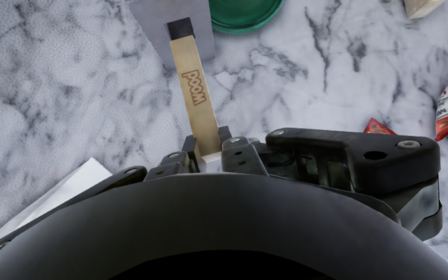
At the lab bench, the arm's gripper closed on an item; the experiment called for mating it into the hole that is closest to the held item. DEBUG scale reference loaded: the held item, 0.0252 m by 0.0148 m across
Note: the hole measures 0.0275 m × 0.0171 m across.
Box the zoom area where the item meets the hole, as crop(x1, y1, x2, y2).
crop(90, 0, 320, 230)
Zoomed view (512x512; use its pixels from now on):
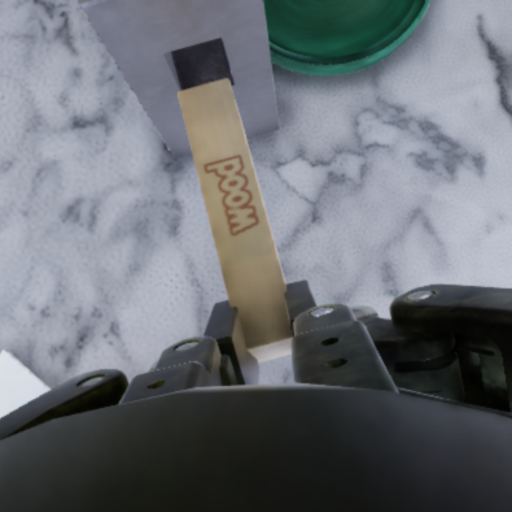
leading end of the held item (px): x=211, y=108
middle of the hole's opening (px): x=201, y=70
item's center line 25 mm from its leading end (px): x=231, y=184
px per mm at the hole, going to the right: 3.3
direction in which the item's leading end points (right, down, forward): [-0.26, -0.94, 0.22]
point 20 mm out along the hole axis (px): x=218, y=132
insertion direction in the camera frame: [-0.27, -0.96, 0.11]
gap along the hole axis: 13.8 mm
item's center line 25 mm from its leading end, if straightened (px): x=233, y=188
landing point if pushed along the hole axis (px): x=199, y=65

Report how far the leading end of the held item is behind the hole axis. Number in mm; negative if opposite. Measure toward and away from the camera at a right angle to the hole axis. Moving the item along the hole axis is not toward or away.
-2.9

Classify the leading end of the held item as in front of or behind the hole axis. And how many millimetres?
2.9 mm in front

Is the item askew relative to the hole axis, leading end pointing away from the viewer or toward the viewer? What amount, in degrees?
6° away

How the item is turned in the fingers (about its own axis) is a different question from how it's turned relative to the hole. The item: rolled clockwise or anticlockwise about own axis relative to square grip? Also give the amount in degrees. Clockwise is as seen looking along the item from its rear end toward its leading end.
0°
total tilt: 6°
